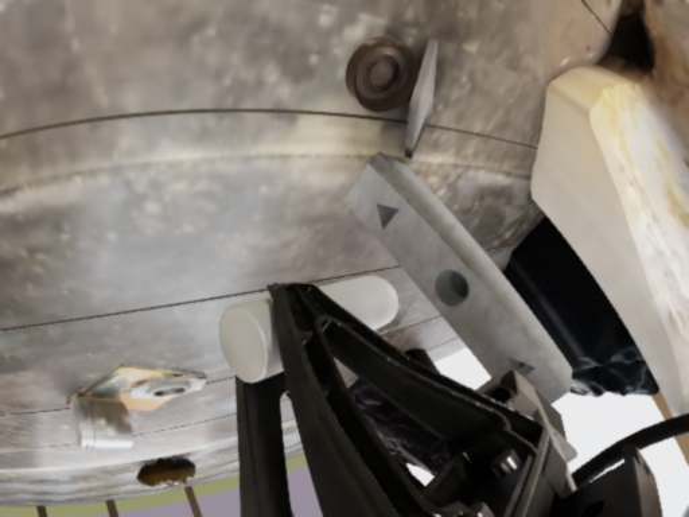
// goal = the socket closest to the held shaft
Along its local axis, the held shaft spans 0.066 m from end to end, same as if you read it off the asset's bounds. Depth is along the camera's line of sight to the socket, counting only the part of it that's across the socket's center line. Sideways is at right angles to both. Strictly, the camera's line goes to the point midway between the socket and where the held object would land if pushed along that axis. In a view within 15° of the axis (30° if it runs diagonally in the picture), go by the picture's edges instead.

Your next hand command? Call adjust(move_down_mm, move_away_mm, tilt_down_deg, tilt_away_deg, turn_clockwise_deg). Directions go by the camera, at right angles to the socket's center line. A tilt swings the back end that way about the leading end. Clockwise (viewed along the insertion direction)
adjust(7.2, 0.0, -1, 6, 0)
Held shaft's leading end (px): (375, 300)
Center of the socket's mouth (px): (451, 287)
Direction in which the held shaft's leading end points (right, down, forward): [0.55, -0.05, 0.83]
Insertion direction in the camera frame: [0.64, -0.09, 0.76]
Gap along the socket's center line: 73.4 mm
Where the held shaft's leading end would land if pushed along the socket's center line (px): (446, 276)
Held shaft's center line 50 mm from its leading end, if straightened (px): (276, 331)
